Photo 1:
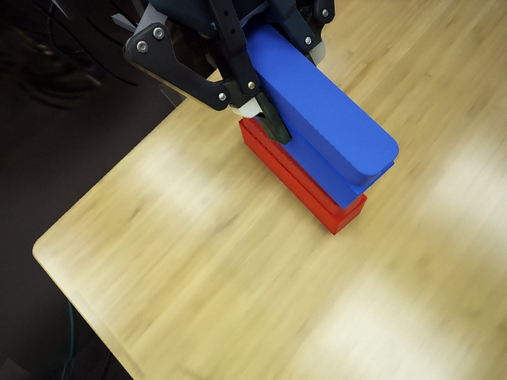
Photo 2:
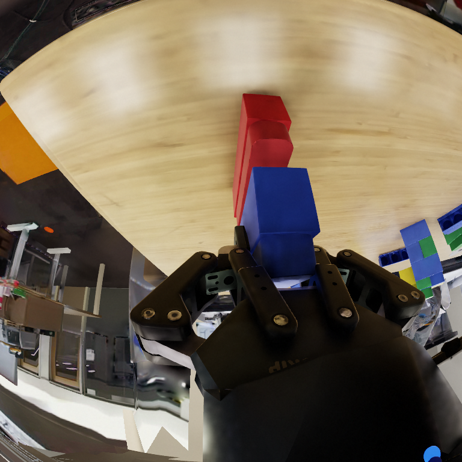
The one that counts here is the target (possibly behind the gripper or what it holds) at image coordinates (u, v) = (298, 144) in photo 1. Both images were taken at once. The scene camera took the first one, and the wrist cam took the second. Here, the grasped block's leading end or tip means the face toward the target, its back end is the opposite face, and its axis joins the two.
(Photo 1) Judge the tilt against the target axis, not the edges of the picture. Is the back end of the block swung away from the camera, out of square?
No

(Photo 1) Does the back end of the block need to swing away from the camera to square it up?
Yes

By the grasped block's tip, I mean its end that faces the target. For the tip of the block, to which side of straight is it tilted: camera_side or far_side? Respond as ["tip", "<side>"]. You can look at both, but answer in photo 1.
["tip", "far_side"]

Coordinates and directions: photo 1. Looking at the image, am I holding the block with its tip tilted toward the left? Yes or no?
Yes
